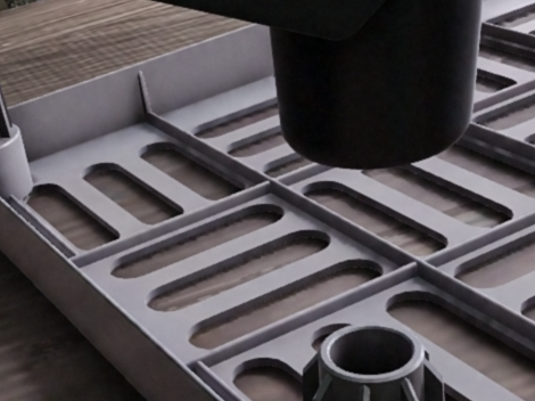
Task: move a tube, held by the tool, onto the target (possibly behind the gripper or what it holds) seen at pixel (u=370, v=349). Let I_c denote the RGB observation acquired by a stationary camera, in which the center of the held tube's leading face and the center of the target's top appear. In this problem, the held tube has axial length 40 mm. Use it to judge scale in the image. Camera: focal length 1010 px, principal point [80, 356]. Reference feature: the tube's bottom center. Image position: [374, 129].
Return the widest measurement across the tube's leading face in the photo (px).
190
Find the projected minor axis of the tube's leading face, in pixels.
83
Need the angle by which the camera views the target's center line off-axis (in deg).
55
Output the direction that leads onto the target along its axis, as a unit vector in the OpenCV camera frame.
[0.17, 0.81, 0.56]
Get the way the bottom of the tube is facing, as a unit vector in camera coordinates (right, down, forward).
[0.18, 0.78, 0.60]
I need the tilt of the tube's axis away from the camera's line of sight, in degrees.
63
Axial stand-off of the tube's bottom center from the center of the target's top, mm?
31.7 mm
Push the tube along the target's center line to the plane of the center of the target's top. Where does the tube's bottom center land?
[376, 338]
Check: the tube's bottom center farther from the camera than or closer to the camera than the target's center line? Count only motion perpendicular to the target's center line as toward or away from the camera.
farther
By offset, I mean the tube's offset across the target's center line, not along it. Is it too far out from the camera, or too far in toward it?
Too far out from the camera, 2.6 mm.
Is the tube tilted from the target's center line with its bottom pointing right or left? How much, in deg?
0 degrees
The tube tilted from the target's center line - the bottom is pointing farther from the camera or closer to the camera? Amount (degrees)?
3 degrees farther
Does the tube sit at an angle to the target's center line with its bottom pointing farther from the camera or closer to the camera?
farther
